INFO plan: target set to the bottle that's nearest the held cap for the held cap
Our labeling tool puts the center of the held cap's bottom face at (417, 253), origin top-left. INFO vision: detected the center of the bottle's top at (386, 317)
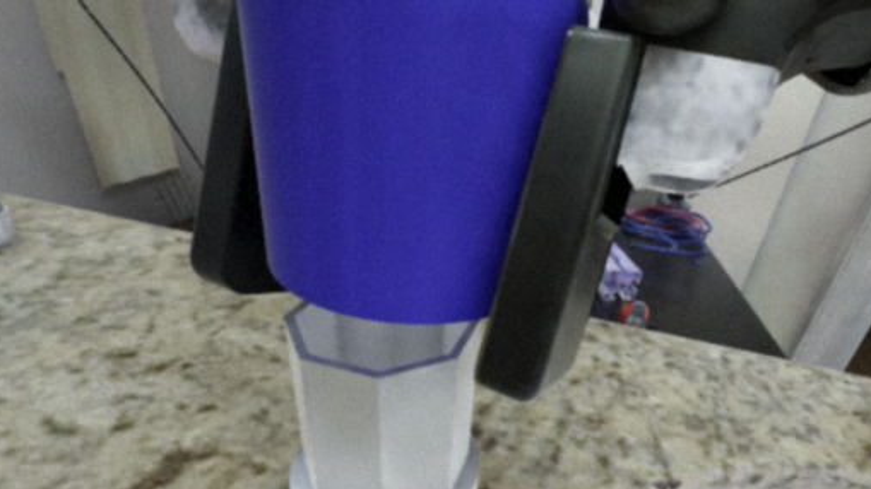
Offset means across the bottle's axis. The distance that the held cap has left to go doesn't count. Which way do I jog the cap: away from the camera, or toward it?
away
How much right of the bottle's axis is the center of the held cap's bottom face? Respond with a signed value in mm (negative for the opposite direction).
4.4
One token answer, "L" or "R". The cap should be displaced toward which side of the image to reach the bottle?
L
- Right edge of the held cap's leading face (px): (542, 258)
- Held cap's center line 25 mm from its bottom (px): (424, 49)
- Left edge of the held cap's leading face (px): (271, 246)
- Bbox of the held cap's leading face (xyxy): [267, 207, 546, 324]
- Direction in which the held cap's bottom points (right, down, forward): [-0.15, 0.86, 0.49]
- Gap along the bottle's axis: 14.8 mm
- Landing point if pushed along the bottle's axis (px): (414, 341)
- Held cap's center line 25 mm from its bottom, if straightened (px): (422, 49)
